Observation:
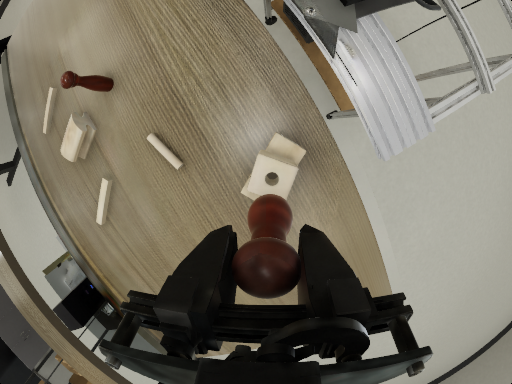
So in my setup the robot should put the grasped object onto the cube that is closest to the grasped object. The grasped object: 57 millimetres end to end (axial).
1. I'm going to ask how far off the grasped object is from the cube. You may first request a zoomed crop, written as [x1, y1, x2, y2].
[170, 90, 390, 310]
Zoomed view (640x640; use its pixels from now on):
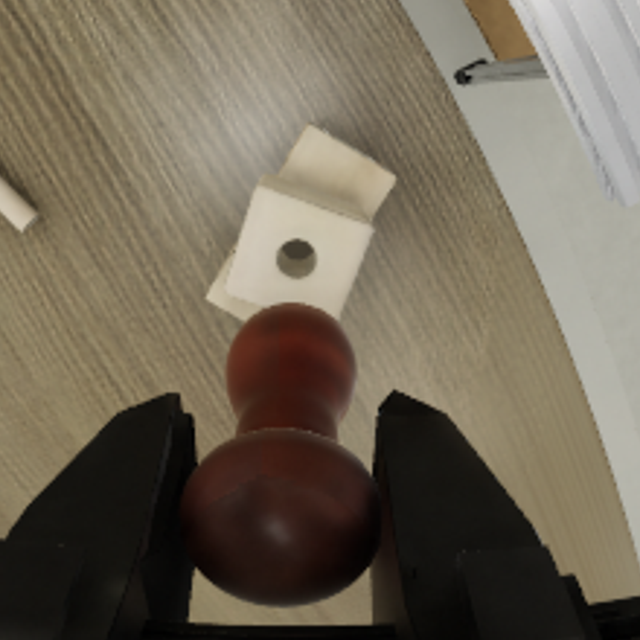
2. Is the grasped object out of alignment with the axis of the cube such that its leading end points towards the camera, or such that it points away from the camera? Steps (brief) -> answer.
Leading end at (292, 355)
50 mm back along its center line: (280, 536)
If it were straight, that would be at (281, 505)
The difference has a component of 32.6 px away from the camera
At about 6.01 px/mm, that's 32.6 / 6.01 = 5.4 mm
Its tail end leans asin(5.4 / 50) = 6° that way, so its leading end points towards the camera
Final answer: Towards
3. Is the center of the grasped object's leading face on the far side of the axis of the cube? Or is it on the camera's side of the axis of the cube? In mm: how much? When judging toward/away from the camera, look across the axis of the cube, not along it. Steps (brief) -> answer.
Leading end at (292, 355), cube at (296, 260)
Gap along the axis ≈ 33.6 mm
Pushed straight on, it lands at (295, 303)
Its miss has a component of 42.9 px away from the camera
Scale that way ≈ 3.93 px/mm
Offset = 42.9 / 3.93 = 10.9 mm
Final answer: Far side, 10.9 mm
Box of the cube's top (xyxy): [219, 183, 376, 333]
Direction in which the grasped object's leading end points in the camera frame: [0.09, -0.40, 0.91]
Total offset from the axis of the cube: 10.9 mm
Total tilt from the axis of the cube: 6°
